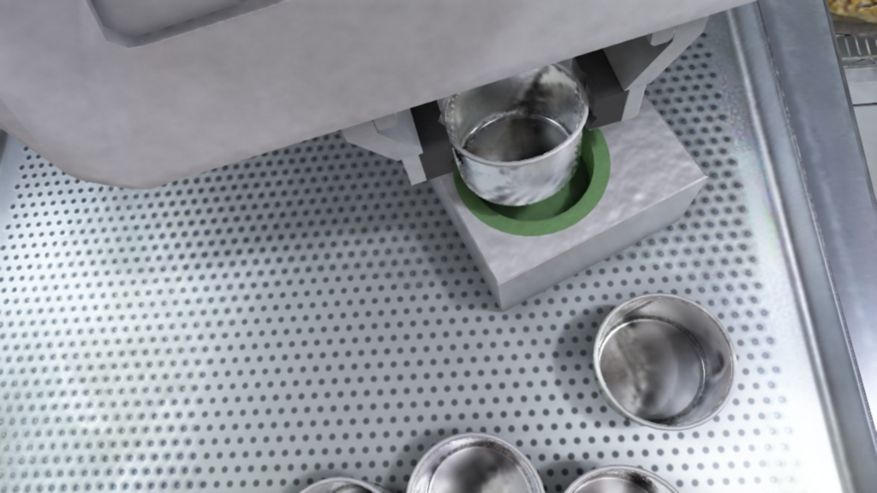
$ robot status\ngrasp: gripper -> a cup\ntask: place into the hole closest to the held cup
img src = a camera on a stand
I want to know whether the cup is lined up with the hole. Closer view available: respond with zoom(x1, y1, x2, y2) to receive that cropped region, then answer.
zoom(400, 40, 630, 270)
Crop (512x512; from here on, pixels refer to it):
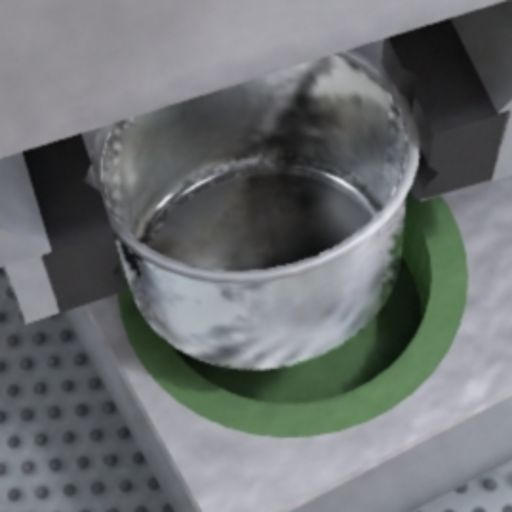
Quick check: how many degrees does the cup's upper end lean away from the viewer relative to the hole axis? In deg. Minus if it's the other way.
11
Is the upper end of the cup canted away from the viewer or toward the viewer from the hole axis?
away
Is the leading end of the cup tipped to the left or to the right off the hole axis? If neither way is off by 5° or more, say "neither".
neither
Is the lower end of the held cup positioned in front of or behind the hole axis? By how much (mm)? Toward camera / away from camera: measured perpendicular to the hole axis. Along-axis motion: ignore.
in front, 1.1 mm
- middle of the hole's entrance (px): (289, 274)
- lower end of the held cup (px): (263, 263)
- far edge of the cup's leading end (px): (265, 163)
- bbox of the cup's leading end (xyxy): [132, 162, 400, 374]
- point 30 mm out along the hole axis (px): (291, 166)
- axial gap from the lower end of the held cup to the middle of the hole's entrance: 5.8 mm
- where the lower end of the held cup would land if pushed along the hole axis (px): (263, 281)
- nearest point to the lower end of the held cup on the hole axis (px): (289, 256)
